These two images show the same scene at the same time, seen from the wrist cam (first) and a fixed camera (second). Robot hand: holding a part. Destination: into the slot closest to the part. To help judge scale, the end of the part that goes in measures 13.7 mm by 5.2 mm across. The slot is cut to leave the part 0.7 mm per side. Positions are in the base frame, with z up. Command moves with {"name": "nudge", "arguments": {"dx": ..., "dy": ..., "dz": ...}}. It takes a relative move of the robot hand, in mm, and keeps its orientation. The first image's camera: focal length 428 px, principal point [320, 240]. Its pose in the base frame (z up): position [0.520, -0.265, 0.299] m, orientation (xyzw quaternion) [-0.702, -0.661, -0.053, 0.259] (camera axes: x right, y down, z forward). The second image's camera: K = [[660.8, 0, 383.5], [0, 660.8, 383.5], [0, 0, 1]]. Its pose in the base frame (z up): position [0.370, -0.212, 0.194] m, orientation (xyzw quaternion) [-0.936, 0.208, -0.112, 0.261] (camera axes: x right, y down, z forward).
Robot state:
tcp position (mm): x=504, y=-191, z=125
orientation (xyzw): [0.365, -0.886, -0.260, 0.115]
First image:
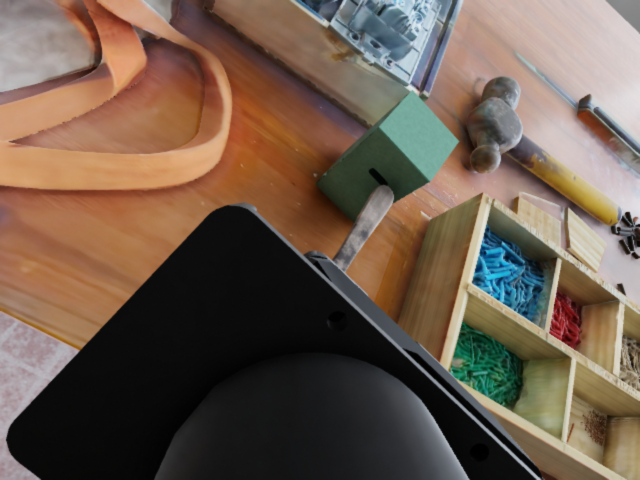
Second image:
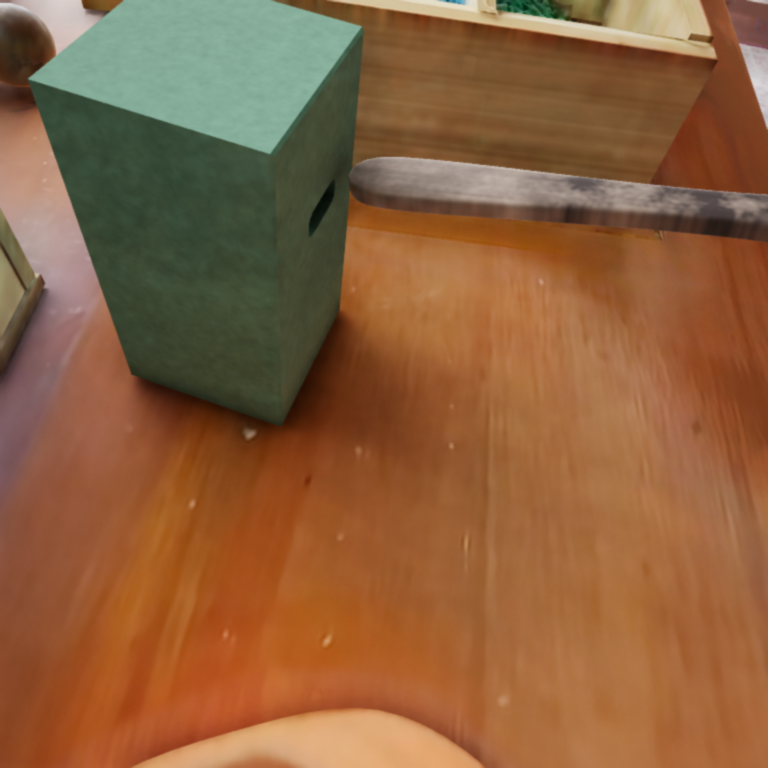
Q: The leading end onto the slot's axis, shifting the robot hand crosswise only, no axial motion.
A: {"name": "nudge", "arguments": {"dx": -6, "dy": -6, "dz": -2}}
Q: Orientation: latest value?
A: [0.365, -0.886, -0.260, 0.115]
